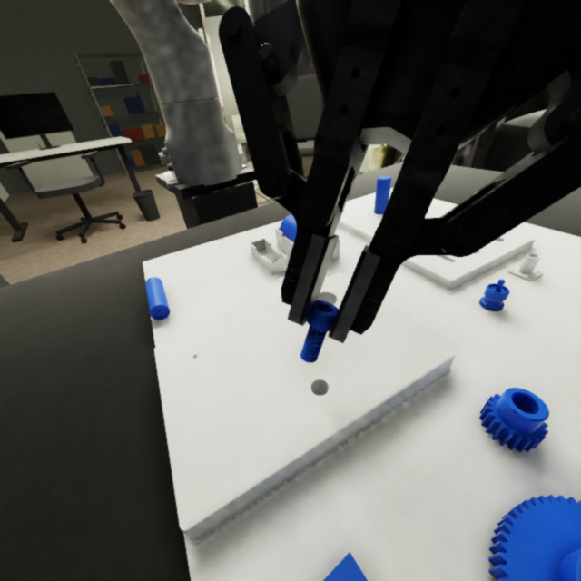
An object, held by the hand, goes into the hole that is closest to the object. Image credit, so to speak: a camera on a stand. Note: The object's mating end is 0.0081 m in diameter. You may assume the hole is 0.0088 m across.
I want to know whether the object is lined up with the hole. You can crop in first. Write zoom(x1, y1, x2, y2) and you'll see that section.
zoom(260, 290, 380, 410)
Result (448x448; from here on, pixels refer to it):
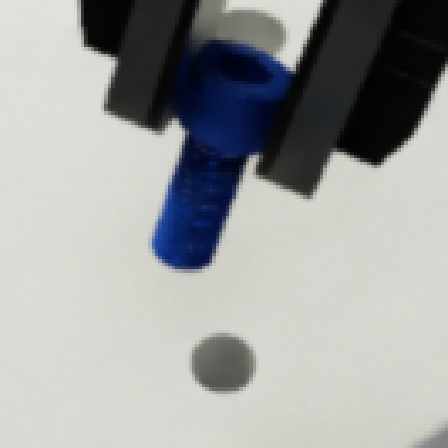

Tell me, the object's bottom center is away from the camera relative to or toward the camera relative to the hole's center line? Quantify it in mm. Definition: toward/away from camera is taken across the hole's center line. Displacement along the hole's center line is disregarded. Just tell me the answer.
1.6 mm away

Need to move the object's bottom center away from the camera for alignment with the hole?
no

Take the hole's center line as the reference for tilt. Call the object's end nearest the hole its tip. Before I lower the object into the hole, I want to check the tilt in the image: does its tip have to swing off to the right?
Yes

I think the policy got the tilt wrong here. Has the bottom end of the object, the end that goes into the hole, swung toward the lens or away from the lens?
toward

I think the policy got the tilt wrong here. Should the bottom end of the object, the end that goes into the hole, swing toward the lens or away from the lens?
away
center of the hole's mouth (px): (223, 362)
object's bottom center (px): (181, 251)
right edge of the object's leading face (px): (212, 258)
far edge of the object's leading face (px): (178, 230)
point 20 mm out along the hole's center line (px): (218, 271)
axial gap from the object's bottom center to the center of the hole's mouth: 22.2 mm
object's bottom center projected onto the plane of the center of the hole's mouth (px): (189, 354)
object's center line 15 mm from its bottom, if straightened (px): (174, 169)
